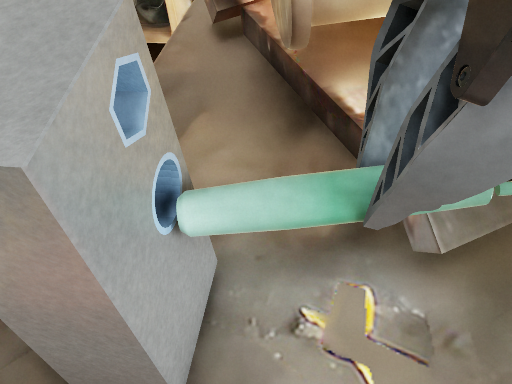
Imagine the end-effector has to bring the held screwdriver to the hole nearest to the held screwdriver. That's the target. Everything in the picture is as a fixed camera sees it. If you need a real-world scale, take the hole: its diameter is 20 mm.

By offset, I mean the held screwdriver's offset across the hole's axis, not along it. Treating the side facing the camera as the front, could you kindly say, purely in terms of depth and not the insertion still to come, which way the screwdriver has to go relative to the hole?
Toward the front
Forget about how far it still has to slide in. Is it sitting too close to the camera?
No
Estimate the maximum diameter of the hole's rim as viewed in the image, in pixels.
69
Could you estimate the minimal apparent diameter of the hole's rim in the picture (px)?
25
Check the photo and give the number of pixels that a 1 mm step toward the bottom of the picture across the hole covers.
3.4
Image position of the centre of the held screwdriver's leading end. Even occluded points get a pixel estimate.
[176, 214]
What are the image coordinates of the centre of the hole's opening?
[168, 193]
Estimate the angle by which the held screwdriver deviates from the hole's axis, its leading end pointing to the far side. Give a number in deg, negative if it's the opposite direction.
-8
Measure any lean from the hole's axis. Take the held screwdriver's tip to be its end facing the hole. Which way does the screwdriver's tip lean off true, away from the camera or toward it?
Toward
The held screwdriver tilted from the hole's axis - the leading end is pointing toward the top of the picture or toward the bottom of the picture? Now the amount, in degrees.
10° down
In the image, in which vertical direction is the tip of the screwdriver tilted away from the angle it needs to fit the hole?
Down
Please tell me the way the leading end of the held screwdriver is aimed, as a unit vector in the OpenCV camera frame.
[-0.99, 0.10, 0.05]
